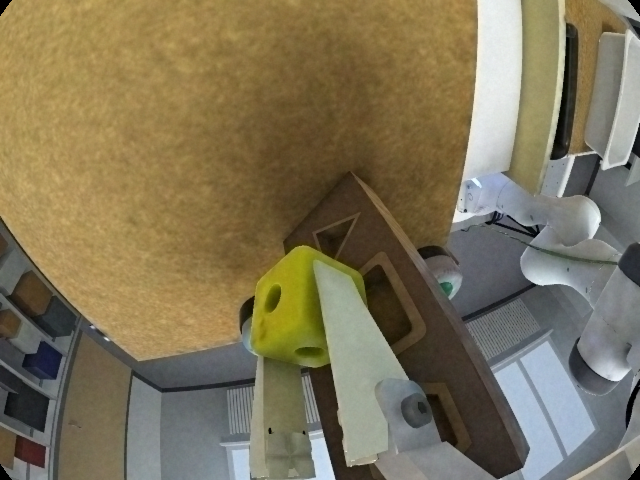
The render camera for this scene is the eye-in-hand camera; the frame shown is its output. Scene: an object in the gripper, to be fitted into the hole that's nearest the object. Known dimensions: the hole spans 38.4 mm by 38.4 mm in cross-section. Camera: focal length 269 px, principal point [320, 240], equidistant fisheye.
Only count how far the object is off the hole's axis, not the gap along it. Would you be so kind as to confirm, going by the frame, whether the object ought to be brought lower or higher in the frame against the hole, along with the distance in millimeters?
Higher, 5.2 mm
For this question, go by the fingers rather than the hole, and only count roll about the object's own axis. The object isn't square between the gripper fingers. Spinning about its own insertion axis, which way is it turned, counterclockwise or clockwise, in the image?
clockwise
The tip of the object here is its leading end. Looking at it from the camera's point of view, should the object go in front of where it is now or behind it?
front
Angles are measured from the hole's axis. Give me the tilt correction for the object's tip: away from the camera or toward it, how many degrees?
Away from the camera, 5°
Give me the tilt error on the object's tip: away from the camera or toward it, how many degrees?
Toward the camera, 5°
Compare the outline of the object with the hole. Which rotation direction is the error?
Clockwise
